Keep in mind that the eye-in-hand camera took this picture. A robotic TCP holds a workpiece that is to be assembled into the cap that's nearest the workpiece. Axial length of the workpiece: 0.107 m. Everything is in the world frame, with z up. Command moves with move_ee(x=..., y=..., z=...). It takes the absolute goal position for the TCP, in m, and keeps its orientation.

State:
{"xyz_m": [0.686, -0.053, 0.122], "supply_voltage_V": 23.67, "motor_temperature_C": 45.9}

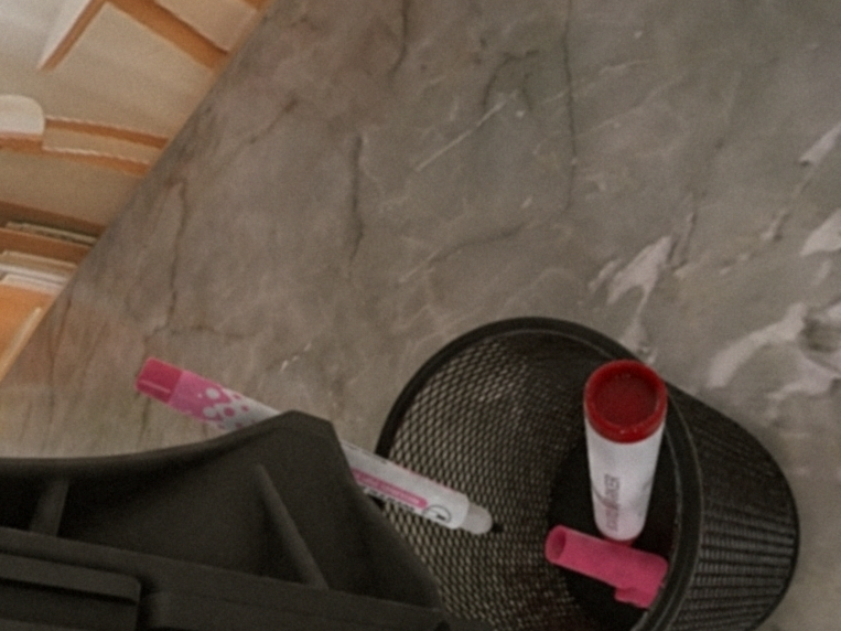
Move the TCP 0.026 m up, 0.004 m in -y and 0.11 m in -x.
move_ee(x=0.576, y=-0.057, z=0.148)

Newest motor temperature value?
45.9 C
